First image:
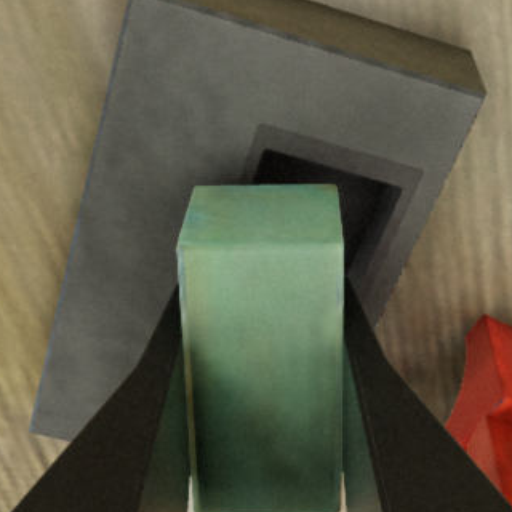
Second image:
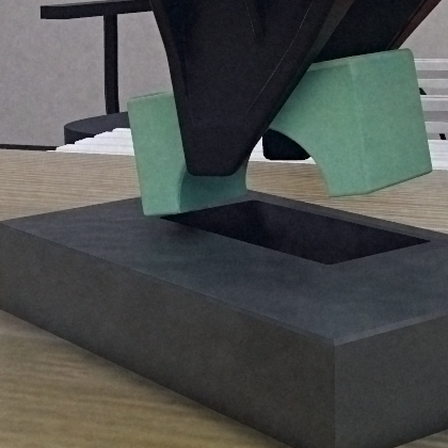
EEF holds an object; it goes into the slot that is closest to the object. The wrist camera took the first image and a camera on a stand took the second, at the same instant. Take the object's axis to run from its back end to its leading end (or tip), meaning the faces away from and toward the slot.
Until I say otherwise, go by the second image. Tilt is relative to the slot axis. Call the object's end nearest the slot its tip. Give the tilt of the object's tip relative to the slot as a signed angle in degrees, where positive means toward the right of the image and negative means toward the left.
+9°
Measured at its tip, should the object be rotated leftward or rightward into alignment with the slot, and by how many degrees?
Leftward, 9°
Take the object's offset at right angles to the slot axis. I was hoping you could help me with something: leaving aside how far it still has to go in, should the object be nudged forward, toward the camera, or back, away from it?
back
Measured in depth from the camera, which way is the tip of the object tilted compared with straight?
Toward the camera
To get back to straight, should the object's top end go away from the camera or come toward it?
Toward
